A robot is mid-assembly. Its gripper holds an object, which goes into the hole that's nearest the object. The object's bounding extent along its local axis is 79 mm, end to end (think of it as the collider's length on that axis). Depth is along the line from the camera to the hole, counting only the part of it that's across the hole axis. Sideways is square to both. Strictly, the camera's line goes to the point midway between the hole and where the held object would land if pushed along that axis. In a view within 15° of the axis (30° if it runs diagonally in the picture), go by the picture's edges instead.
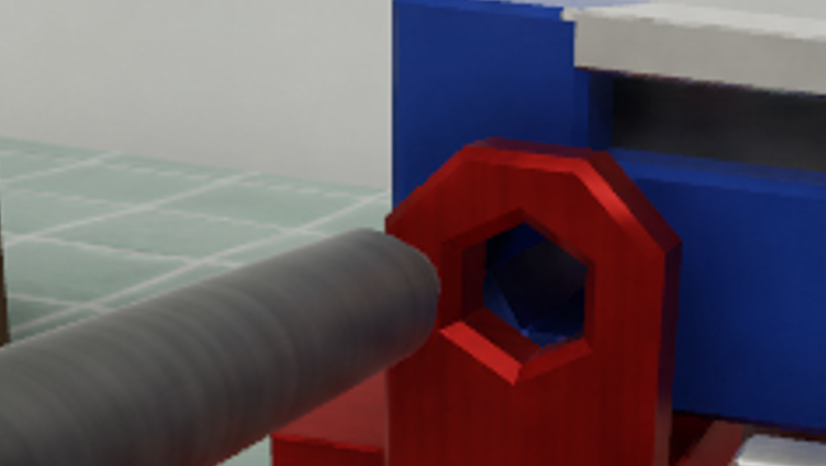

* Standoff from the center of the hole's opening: 0.0062 m
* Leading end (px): (405, 281)
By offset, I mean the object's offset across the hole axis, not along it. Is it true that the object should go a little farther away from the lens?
No
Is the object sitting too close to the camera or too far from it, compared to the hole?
Too far
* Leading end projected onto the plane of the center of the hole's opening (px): (451, 258)
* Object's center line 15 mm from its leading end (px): (249, 351)
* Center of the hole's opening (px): (516, 297)
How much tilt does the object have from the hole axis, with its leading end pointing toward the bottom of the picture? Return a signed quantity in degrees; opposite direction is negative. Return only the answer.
1
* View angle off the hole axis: 27°
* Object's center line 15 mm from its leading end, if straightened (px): (253, 357)
